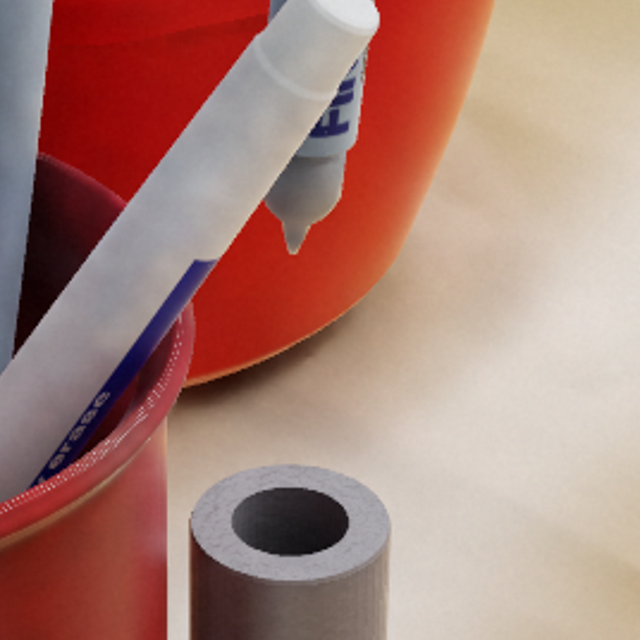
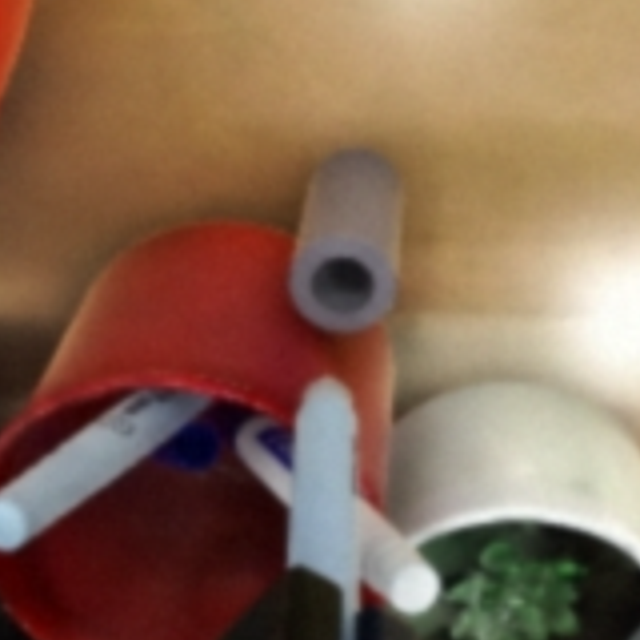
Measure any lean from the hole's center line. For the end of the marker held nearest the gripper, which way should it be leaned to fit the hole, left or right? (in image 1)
left
